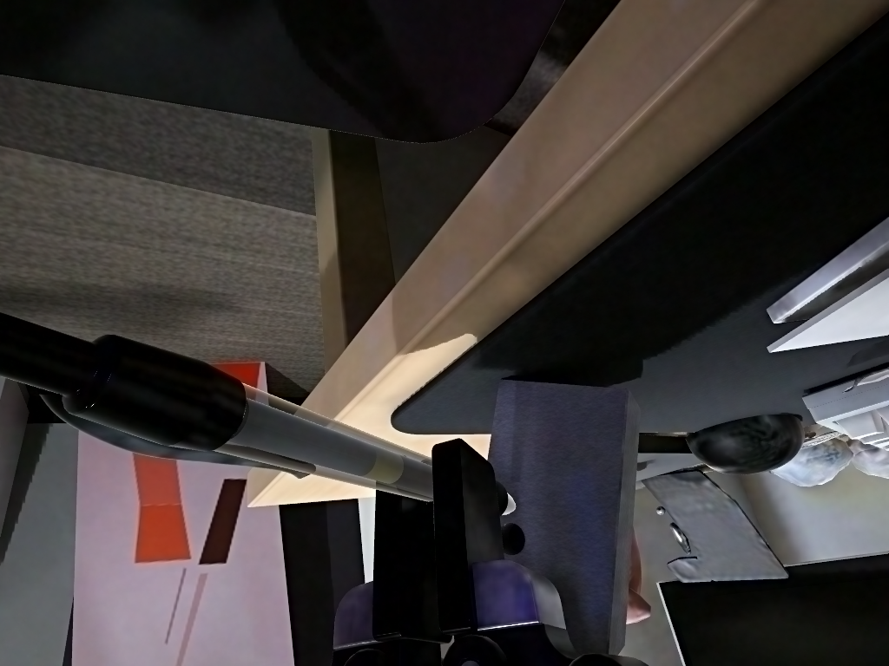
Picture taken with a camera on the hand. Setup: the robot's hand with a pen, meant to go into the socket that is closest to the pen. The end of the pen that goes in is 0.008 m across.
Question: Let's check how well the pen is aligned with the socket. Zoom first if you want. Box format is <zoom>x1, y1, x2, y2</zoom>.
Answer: <zoom>460, 430, 600, 570</zoom>
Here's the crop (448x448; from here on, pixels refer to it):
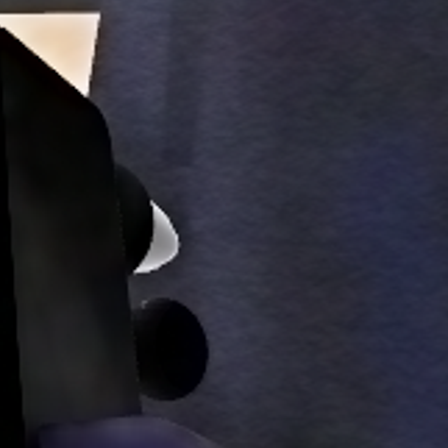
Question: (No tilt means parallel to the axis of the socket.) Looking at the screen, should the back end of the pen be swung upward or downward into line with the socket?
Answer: downward
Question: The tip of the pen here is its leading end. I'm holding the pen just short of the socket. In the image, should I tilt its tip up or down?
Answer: Up
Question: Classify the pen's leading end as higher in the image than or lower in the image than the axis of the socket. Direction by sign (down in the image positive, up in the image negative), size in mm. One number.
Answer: -10
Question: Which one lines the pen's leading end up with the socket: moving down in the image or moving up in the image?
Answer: Down
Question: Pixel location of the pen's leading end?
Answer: (162, 243)
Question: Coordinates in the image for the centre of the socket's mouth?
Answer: (162, 349)
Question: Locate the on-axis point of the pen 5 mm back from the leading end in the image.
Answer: (145, 238)
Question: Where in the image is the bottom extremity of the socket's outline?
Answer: (164, 401)
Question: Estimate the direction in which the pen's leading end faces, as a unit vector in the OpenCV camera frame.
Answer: [0.45, 0.40, 0.80]
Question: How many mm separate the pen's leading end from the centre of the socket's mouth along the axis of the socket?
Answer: 2 mm
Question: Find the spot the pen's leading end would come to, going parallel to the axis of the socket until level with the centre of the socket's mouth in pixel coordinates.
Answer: (168, 244)
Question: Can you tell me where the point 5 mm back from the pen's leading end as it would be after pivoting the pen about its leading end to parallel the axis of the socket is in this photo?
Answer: (145, 242)
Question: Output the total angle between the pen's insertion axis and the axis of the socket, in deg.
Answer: 4
